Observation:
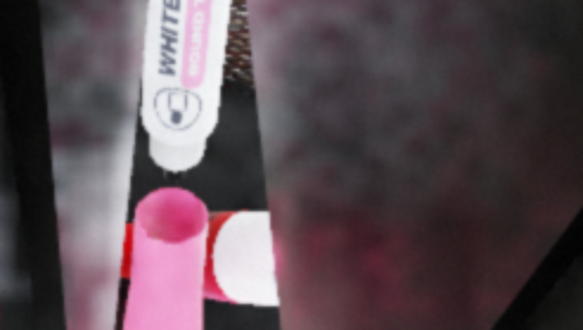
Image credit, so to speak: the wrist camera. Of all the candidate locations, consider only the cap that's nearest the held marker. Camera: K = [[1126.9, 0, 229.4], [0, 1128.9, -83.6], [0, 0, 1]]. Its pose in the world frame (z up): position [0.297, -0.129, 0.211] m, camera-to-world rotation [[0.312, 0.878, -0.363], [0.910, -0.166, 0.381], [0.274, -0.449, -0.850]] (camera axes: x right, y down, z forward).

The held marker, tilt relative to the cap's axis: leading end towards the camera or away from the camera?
Away
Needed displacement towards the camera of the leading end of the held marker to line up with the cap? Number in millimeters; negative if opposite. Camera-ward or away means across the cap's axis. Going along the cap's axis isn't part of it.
0
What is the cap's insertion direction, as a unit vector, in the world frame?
[0.50, 0.00, -0.87]
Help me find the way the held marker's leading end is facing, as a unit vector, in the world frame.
[0.37, 0.07, -0.93]
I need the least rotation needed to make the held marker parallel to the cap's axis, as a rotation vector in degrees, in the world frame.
[-3, -8, -2]
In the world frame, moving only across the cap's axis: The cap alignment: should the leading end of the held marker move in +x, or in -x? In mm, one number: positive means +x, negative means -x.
0
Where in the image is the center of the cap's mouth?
[171, 215]
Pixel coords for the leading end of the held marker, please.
[174, 181]
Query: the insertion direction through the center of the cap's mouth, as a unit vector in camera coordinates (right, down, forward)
[-0.08, 0.83, 0.56]
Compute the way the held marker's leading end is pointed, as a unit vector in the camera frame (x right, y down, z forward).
[-0.08, 0.73, 0.68]
